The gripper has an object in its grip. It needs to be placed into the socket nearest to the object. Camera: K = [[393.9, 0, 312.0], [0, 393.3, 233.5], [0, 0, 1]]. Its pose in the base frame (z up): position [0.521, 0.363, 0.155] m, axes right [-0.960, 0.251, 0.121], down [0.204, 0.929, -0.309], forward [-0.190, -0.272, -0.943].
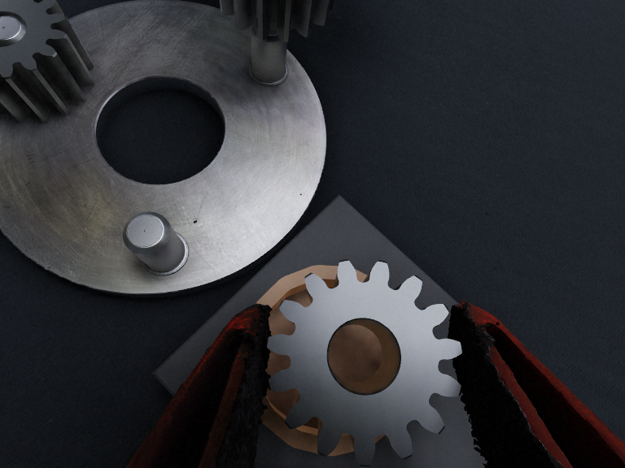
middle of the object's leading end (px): x=354, y=352
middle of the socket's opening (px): x=331, y=353
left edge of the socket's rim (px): x=254, y=353
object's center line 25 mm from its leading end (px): x=363, y=355
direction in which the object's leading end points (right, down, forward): [0.02, 0.27, 0.96]
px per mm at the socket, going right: 3.2
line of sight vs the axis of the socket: 10°
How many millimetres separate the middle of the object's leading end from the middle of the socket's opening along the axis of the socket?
Unclear from nearly end-on: probably 6 to 19 mm. A side view would settle it.
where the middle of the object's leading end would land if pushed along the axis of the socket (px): x=343, y=354
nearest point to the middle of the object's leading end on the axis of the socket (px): x=341, y=352
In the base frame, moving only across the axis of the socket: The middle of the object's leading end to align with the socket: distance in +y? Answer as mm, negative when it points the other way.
-1.1
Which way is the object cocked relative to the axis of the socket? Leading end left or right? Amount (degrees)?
right, 8°
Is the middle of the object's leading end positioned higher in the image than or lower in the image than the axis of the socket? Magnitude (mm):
lower, 0.2 mm
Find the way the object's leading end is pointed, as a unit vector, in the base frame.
[-0.15, -0.01, -0.99]
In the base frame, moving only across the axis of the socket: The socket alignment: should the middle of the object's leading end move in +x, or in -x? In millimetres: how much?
+x, 3.4 mm
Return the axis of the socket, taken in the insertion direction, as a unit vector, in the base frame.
[0.00, 0.00, -1.00]
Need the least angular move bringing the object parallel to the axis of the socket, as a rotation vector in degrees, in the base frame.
[0, -9, 0]
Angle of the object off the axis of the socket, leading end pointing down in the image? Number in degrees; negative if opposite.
-3
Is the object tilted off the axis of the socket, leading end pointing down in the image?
no
